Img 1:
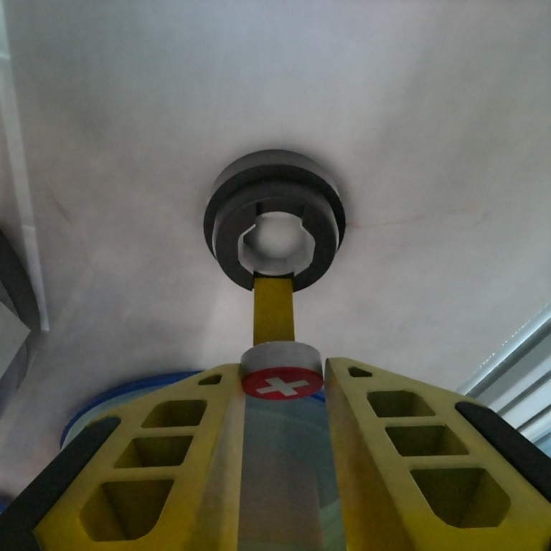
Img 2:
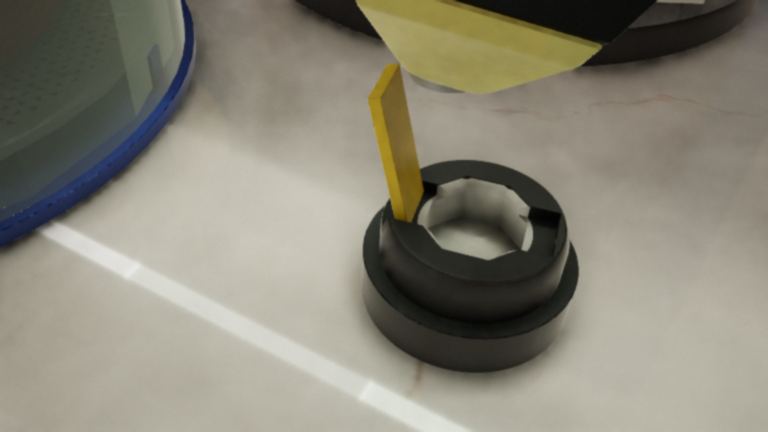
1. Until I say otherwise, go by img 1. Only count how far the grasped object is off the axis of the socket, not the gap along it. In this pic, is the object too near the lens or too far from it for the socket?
Too far
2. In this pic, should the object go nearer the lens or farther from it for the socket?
Nearer
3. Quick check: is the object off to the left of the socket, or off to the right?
It's off to the left.
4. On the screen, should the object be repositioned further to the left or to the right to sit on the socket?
It should be repositioned further to the right.
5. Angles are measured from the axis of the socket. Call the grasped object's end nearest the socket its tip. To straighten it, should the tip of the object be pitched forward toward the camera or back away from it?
The tip should be pitched back away from the camera.
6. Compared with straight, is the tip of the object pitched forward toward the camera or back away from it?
The tip is pitched forward toward the camera.
